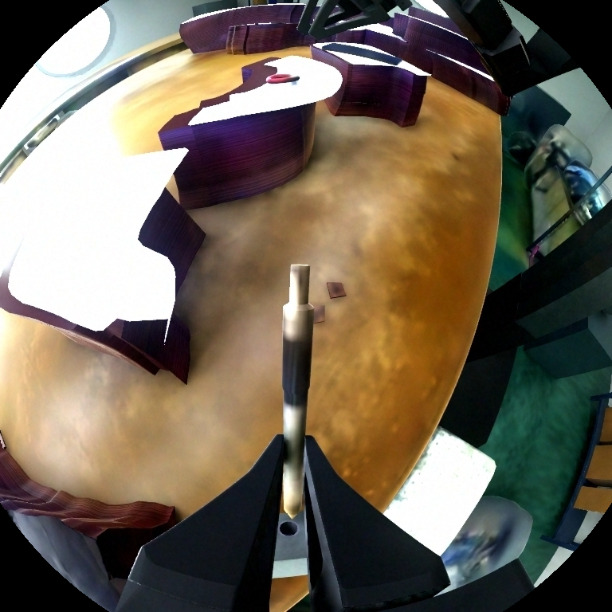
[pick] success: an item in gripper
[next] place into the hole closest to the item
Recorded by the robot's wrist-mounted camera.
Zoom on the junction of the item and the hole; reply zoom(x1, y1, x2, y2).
zoom(240, 470, 340, 570)
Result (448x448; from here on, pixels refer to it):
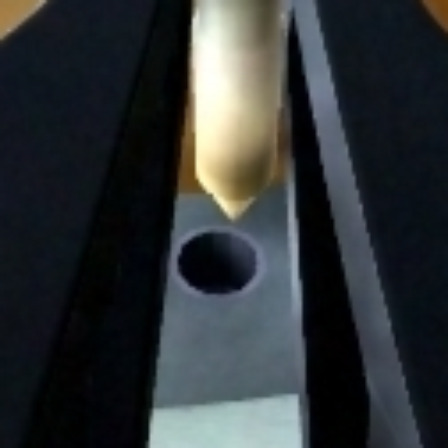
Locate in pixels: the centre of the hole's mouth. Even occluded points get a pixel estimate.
[217, 262]
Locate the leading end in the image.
[234, 216]
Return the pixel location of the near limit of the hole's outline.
[218, 295]
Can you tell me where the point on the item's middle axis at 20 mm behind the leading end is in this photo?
[235, 143]
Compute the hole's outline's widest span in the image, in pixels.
81
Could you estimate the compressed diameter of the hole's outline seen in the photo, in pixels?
63
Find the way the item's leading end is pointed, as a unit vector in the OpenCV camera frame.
[-0.04, 0.97, 0.22]
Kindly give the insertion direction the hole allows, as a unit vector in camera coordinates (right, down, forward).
[-0.03, 0.97, 0.22]
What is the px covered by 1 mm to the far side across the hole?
6.2
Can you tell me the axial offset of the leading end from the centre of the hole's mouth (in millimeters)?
2.5
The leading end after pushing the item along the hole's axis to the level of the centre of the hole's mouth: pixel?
[234, 225]
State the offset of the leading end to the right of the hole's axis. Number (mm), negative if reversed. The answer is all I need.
2.2
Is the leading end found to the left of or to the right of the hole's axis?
right
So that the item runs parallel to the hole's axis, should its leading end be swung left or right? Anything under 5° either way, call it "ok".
ok
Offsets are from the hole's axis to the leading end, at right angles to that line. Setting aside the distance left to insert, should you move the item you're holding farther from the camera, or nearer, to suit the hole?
Nearer
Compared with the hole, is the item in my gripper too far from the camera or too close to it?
It's too far from the camera.
